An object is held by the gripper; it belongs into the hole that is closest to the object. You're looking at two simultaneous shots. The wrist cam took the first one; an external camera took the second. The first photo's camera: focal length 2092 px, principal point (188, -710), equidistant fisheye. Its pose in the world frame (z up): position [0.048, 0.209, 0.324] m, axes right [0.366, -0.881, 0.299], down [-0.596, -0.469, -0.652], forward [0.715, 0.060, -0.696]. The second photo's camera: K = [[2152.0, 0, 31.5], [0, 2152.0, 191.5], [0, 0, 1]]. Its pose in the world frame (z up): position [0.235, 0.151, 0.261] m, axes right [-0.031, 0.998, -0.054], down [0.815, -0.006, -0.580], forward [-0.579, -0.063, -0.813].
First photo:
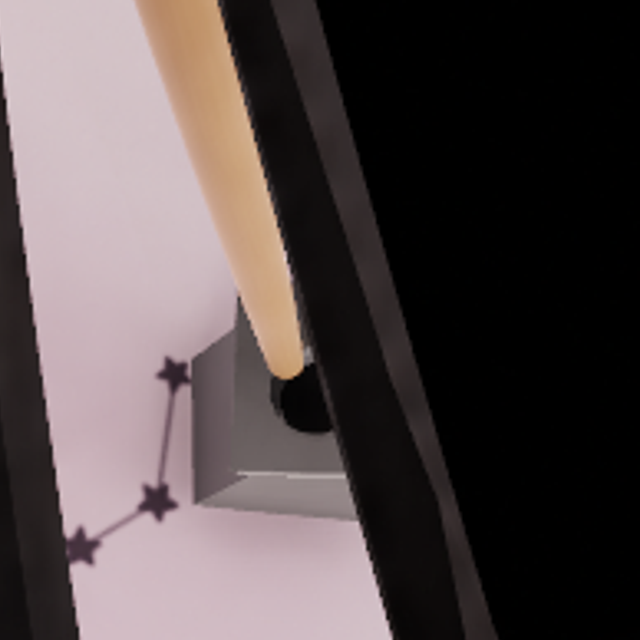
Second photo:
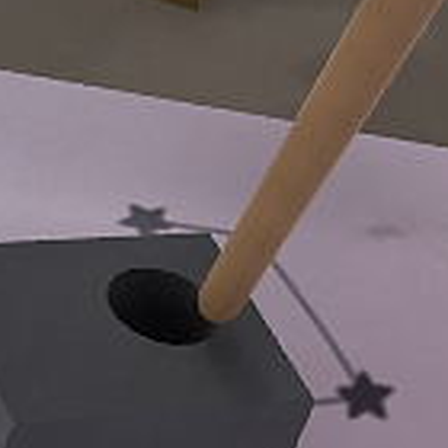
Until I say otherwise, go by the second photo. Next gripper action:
Swing the object's rear end 7 degrees to the left and 7 degrees away from the viewer, pivoting on its leading end. Move the object 4.4 mm to the left. Then slide it straight in.
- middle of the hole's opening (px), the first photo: (315, 390)
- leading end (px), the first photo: (286, 364)
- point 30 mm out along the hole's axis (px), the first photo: (307, 375)
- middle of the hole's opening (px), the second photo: (162, 305)
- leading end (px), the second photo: (213, 310)
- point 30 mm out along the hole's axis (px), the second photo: (264, 29)
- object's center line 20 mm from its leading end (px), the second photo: (306, 158)
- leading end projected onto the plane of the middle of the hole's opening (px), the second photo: (208, 325)
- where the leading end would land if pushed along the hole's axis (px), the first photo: (287, 365)
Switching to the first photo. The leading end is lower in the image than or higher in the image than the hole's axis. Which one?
higher
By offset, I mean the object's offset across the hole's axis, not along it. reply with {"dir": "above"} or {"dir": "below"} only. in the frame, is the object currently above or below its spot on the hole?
{"dir": "above"}
